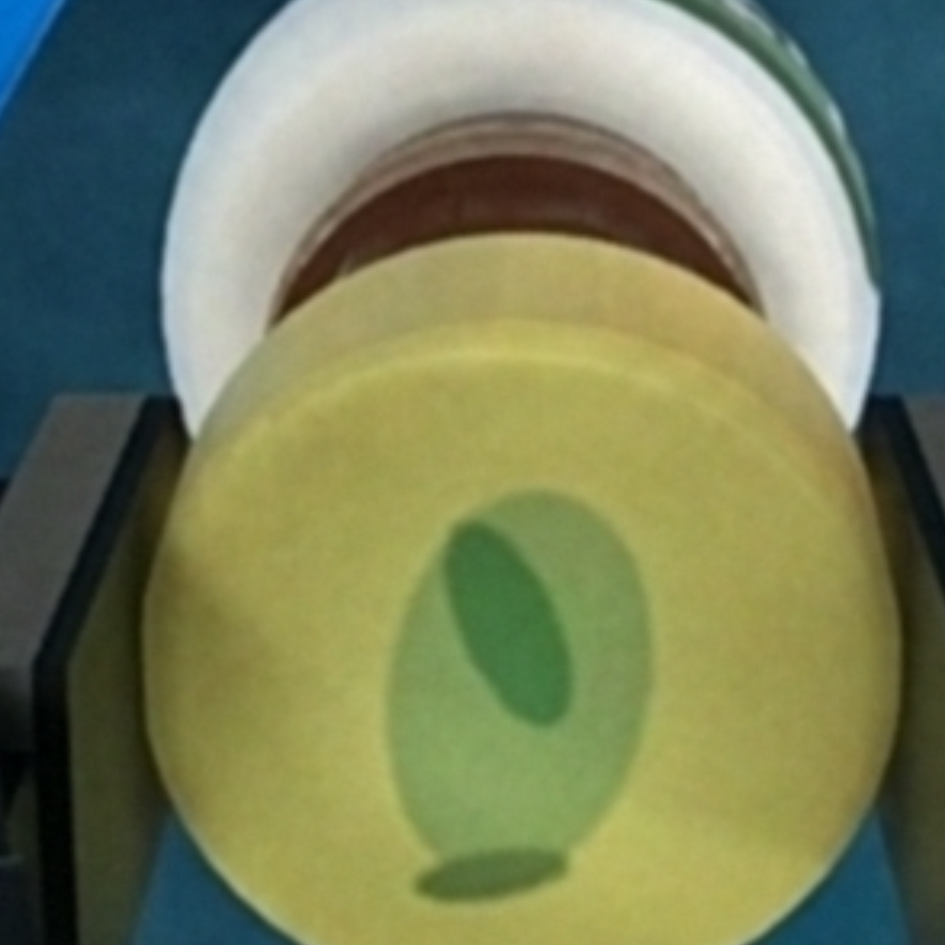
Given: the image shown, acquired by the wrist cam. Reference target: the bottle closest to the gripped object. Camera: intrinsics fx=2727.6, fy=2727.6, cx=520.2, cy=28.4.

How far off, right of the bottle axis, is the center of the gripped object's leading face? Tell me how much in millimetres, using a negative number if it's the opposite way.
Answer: 1.1
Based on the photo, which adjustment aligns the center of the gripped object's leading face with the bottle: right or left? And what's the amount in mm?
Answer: 1.1 mm left
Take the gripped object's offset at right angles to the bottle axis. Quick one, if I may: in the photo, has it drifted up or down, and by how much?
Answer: Up, 4.5 mm
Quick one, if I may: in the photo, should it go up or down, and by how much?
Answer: Down, 4.5 mm
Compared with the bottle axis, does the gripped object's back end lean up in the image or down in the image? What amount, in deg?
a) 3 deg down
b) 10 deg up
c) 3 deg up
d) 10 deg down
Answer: d
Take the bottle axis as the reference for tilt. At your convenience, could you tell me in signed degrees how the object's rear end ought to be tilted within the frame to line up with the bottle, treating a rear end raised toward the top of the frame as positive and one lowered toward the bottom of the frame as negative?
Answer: +10°
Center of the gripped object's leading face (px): (524, 552)
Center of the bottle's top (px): (514, 447)
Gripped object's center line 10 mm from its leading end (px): (521, 640)
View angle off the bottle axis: 16 deg
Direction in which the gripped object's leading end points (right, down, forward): [0.02, -0.28, 0.96]
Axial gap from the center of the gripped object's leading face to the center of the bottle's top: 38.3 mm
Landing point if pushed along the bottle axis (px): (529, 385)
